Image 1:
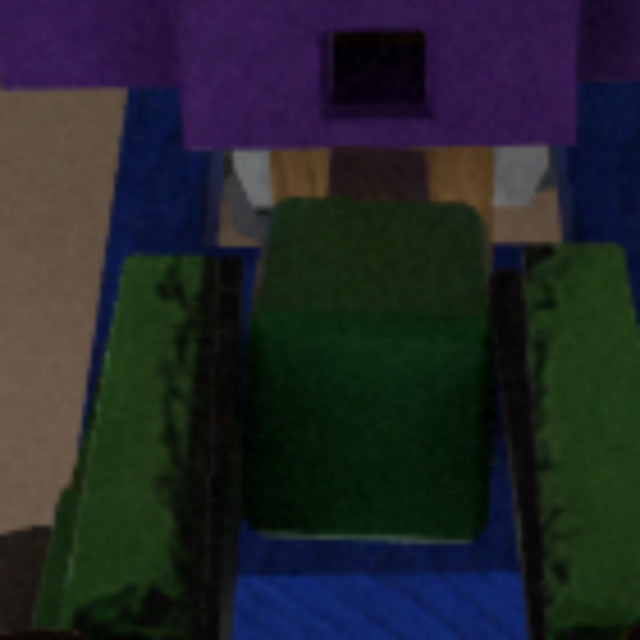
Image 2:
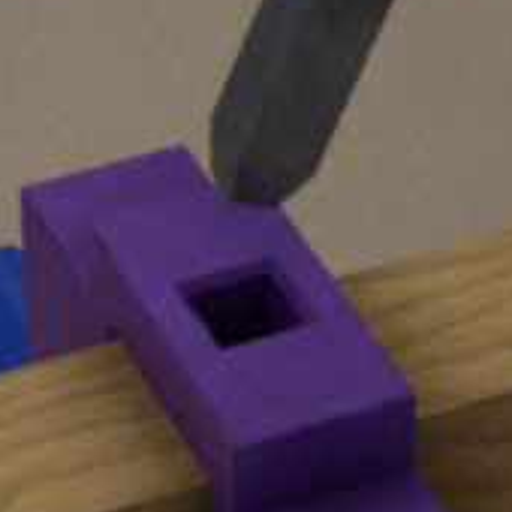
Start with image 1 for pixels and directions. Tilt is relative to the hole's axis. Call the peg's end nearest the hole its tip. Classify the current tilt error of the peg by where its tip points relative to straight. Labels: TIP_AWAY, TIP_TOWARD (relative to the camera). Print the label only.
TIP_AWAY
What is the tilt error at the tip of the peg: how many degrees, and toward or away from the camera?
24° away from the camera
